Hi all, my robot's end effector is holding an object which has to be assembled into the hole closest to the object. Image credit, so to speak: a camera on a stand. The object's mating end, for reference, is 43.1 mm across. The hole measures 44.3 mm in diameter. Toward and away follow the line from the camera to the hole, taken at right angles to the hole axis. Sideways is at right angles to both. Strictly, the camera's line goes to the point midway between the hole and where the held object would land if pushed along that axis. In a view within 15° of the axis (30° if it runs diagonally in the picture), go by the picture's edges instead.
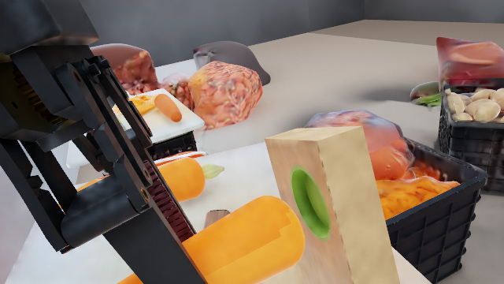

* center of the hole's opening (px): [308, 202]
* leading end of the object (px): [295, 219]
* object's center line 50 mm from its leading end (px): [223, 258]
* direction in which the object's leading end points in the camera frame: [0.89, -0.41, 0.19]
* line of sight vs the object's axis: 78 degrees
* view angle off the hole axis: 69 degrees
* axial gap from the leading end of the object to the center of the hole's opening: 10.1 mm
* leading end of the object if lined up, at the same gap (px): [294, 208]
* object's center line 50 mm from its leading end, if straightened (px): [220, 250]
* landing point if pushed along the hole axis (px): [309, 214]
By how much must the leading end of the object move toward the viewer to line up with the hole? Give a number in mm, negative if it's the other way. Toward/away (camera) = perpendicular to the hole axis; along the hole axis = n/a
5.6
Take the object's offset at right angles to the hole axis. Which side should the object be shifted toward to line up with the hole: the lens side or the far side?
the lens side
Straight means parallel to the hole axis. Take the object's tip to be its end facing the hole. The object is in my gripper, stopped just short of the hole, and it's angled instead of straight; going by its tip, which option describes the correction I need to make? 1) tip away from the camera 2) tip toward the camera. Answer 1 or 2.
1
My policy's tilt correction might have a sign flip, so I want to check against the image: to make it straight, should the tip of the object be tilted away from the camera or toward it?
The tip should be tilted away from the camera.
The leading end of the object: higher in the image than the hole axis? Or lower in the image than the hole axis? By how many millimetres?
lower, 6.7 mm
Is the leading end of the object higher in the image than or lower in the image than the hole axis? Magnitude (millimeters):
lower, 6.7 mm
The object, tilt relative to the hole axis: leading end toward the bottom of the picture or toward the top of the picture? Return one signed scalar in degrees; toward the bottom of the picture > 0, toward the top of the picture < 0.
-6
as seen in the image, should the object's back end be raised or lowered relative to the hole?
it should be raised.
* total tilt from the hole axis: 8 degrees
